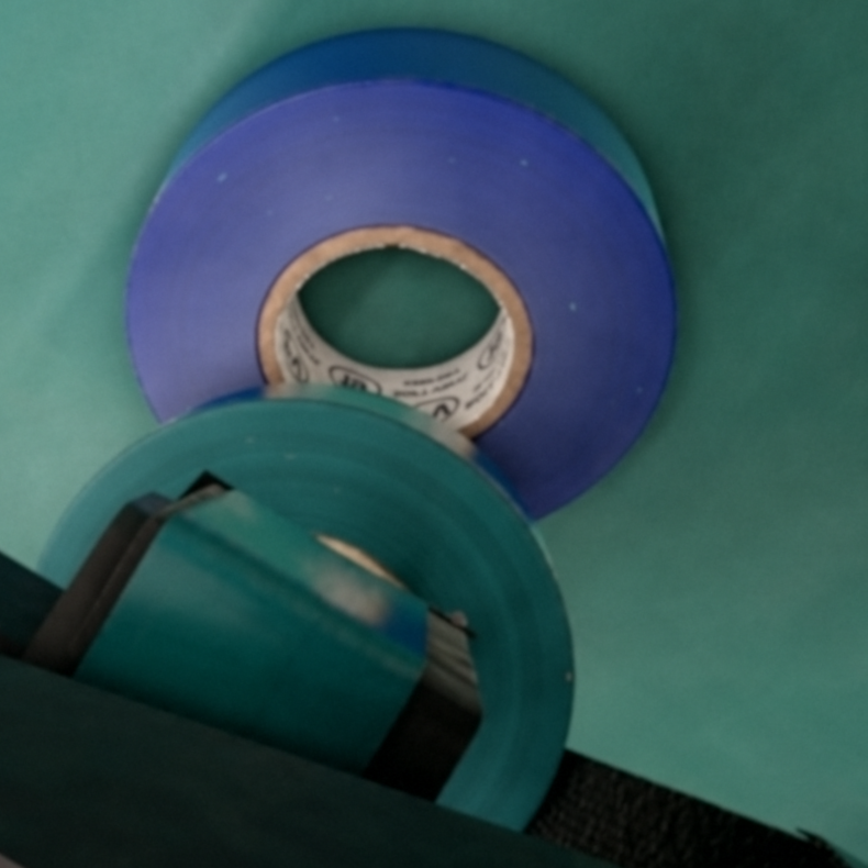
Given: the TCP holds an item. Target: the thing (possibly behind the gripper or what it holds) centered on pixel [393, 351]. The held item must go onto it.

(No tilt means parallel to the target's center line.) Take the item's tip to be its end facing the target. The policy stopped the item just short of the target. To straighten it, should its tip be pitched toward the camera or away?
Its tip should be pitched toward the camera.
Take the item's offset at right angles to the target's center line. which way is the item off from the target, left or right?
left
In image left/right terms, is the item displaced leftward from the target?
Yes
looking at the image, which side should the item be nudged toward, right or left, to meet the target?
right
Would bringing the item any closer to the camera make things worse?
No
